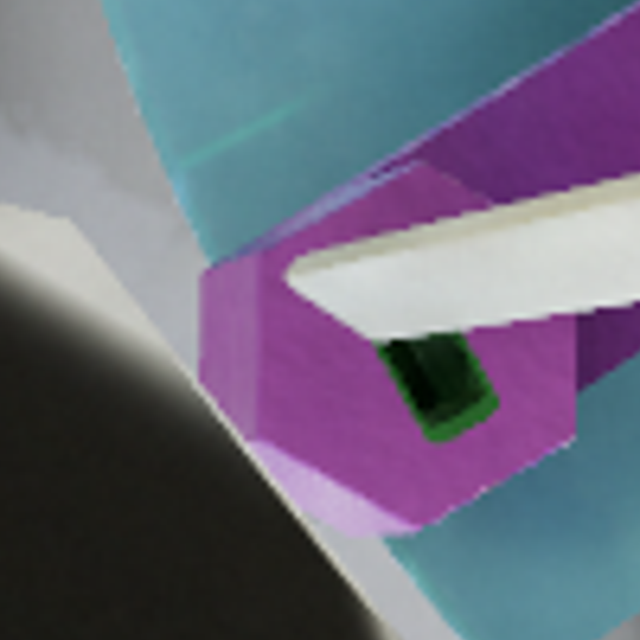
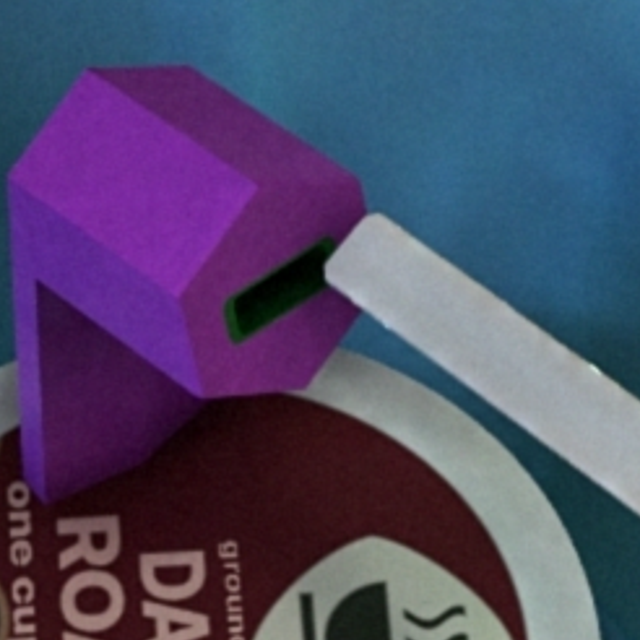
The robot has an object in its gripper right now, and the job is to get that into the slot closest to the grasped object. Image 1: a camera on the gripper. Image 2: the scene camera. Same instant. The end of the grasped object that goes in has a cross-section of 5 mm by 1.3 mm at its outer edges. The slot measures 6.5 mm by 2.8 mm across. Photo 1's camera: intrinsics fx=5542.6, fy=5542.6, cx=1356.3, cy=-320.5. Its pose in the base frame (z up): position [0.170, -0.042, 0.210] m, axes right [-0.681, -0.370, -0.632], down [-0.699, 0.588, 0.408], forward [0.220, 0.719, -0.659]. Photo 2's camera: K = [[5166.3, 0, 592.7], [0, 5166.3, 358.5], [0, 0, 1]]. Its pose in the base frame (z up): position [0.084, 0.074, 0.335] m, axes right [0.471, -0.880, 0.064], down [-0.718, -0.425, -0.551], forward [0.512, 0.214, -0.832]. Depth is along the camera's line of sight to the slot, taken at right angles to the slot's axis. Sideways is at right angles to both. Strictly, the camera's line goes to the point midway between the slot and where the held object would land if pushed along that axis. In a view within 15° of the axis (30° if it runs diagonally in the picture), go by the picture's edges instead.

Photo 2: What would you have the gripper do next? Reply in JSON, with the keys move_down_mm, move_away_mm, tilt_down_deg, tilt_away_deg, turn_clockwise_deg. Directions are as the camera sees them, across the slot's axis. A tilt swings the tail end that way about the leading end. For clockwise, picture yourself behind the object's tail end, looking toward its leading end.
{"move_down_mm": 4.2, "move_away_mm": 0.3, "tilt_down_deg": -2, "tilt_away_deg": 0, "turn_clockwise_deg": 27}
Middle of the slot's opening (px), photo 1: (421, 344)
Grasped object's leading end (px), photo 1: (338, 299)
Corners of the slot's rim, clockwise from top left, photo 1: (352, 292), (411, 258), (489, 396), (430, 431)
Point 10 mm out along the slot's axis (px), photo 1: (468, 334)
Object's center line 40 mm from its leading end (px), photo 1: (583, 258)
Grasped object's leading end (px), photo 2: (350, 245)
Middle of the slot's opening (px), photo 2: (282, 290)
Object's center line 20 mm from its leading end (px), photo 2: (573, 414)
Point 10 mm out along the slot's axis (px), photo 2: (392, 367)
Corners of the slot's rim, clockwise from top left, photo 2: (231, 300), (323, 242), (331, 280), (241, 338)
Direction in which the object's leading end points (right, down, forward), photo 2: [-0.62, -0.46, 0.63]
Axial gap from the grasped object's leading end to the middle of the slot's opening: 2.6 mm
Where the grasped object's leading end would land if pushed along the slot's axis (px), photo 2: (322, 226)
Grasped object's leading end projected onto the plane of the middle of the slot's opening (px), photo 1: (327, 302)
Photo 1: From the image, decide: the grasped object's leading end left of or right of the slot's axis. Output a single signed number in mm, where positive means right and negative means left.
-3.9
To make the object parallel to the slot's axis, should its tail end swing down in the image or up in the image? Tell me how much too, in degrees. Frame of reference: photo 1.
Up, 1°
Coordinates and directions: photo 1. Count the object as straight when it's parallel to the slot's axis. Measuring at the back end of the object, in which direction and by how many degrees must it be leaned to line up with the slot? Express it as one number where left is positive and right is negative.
+2°
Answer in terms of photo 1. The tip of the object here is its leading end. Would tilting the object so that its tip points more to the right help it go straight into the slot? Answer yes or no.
yes
